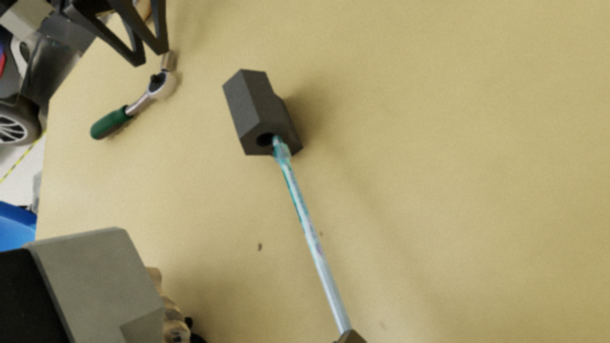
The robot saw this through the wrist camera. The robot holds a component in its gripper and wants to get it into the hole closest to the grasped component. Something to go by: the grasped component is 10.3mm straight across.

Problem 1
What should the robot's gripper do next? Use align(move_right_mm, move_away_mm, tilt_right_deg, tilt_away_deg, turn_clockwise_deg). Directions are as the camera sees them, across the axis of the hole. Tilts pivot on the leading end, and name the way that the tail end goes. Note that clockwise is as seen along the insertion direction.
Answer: align(-6.2, 0.3, 1, 5, 0)
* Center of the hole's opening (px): [265, 139]
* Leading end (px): [275, 138]
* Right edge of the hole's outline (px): [275, 136]
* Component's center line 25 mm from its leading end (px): [286, 166]
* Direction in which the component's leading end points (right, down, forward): [-0.30, -0.73, 0.61]
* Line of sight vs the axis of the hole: 51.2 deg
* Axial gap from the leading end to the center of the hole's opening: 1.8 mm
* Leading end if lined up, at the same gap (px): [266, 141]
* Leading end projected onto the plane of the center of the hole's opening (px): [274, 136]
